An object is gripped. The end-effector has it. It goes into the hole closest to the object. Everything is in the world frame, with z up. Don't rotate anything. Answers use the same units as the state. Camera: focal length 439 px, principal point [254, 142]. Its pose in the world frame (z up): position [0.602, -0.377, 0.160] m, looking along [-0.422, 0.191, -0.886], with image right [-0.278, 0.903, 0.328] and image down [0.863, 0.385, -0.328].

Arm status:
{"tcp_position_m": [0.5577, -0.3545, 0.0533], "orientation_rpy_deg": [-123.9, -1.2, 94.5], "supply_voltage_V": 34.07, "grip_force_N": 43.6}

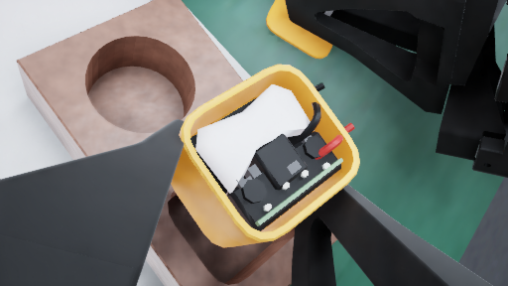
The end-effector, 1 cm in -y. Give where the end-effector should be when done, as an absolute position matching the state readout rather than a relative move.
[0.5577, -0.3645, 0.0533]

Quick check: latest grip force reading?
43.6 N
